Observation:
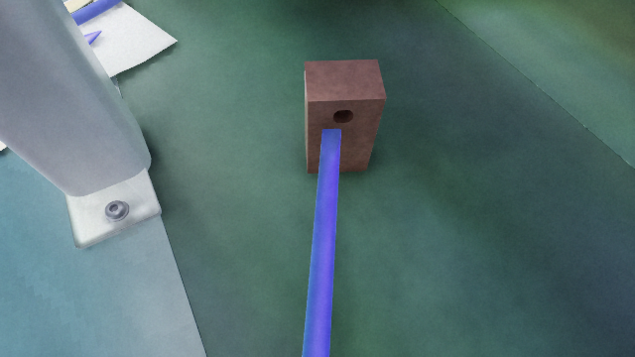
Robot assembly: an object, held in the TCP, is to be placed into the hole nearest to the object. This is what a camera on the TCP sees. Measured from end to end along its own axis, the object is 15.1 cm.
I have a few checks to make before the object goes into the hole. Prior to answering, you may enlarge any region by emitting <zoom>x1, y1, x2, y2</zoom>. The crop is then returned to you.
<zoom>290, 90, 390, 190</zoom>
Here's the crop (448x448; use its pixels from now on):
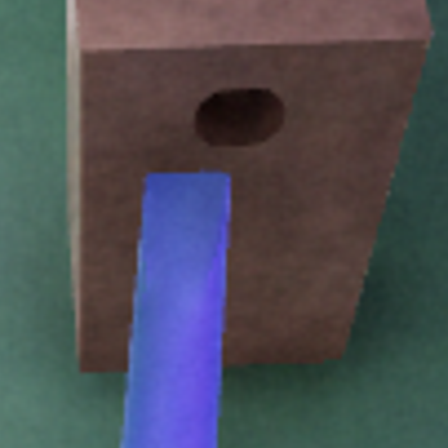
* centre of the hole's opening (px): (239, 118)
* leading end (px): (188, 174)
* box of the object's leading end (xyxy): [145, 169, 230, 178]
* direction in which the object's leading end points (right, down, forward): [0.08, -0.85, 0.52]
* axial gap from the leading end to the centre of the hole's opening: 7 mm
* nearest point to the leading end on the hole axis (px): (247, 172)
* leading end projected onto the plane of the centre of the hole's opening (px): (181, 120)
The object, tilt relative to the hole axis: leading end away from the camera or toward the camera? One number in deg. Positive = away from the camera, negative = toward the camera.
2
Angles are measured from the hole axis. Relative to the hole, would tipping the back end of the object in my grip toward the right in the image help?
Yes
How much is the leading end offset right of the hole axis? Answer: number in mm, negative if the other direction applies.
-6
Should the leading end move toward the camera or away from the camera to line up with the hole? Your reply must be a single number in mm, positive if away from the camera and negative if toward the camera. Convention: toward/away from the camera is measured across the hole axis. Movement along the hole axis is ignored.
1
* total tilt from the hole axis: 9°
